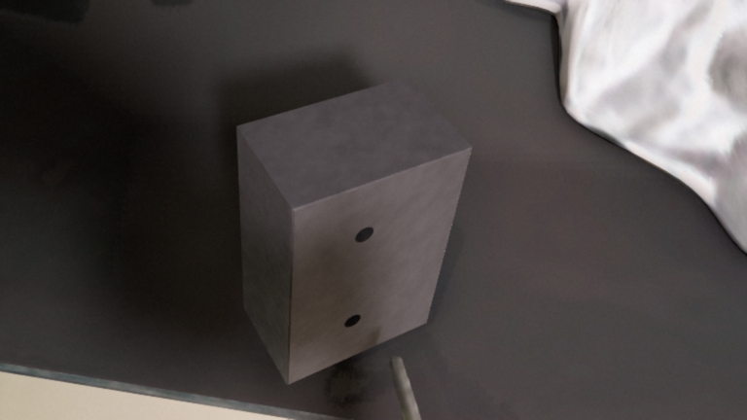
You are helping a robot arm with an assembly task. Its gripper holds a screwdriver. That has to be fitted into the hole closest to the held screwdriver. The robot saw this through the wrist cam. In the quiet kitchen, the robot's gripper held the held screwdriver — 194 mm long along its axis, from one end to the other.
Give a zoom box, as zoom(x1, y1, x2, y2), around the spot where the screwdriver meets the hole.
zoom(320, 250, 490, 420)
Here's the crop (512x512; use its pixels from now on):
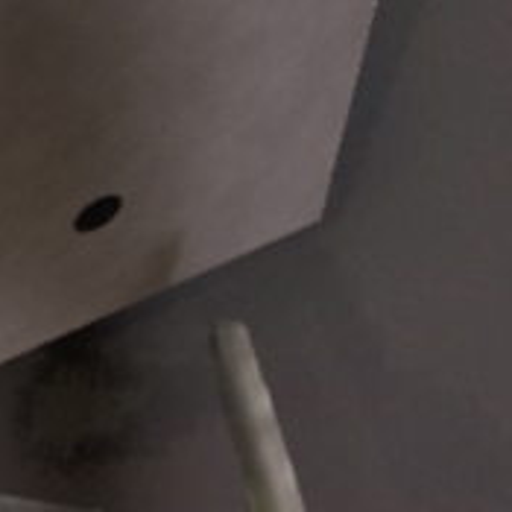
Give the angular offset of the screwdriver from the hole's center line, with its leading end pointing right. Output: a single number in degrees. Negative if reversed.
+11.8
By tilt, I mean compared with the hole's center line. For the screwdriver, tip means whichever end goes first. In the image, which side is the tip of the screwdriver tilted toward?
Right
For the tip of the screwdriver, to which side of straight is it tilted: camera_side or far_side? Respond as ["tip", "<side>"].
["tip", "far_side"]
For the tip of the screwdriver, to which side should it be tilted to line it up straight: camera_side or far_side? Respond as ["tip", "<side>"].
["tip", "camera_side"]
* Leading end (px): (223, 330)
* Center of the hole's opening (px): (98, 213)
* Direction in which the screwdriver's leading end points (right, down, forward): [-0.18, -0.51, 0.84]
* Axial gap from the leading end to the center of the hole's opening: 18.2 mm
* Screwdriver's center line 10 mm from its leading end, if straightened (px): (277, 410)
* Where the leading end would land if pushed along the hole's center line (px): (132, 194)
